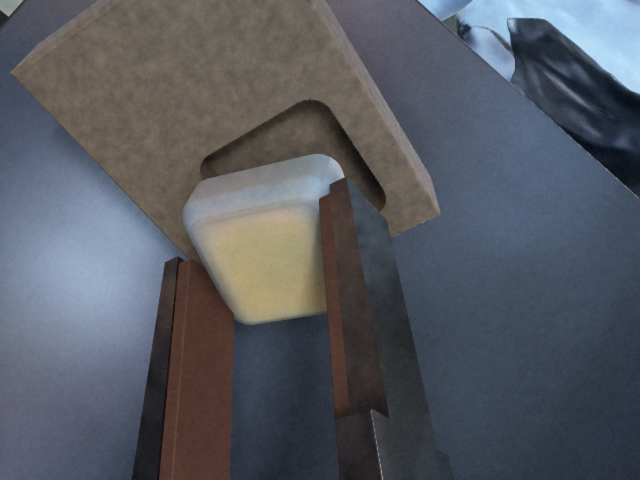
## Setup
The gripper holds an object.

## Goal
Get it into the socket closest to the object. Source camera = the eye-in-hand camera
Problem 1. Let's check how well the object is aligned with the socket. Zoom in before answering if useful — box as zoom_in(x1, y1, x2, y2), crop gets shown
zoom_in(130, 30, 500, 400)
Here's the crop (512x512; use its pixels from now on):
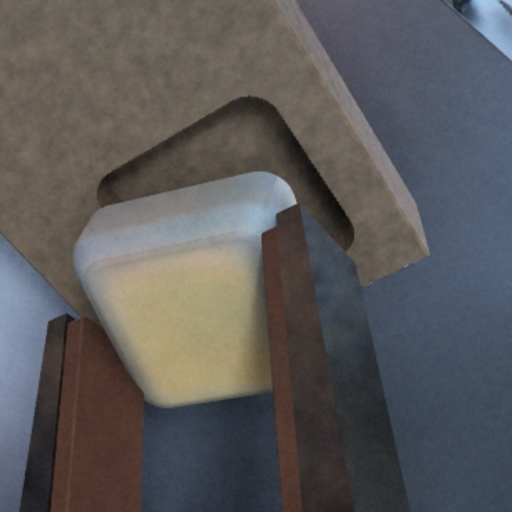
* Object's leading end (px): (215, 277)
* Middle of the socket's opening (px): (227, 216)
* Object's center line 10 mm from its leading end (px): (203, 314)
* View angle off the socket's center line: 33°
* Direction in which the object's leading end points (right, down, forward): [0.14, -0.57, 0.81]

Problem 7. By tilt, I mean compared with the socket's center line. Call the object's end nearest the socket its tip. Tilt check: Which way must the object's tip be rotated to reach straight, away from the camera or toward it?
The tip must be rotated 2° toward the camera.

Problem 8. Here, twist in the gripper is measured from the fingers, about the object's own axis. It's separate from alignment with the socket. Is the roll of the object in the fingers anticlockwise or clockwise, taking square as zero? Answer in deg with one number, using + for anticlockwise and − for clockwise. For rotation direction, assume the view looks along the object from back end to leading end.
-14

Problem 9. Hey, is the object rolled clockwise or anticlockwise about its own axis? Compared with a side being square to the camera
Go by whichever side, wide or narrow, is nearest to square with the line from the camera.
Anticlockwise

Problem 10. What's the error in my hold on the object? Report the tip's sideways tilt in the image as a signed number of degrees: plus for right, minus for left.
8°

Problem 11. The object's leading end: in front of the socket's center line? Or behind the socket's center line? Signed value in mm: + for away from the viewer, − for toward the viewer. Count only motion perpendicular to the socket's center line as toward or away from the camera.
1.9

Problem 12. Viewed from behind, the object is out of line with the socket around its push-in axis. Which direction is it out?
Clockwise

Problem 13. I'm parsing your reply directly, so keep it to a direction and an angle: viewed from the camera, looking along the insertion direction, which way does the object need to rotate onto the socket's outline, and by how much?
counterclockwise 14°
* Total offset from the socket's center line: 2.4 mm
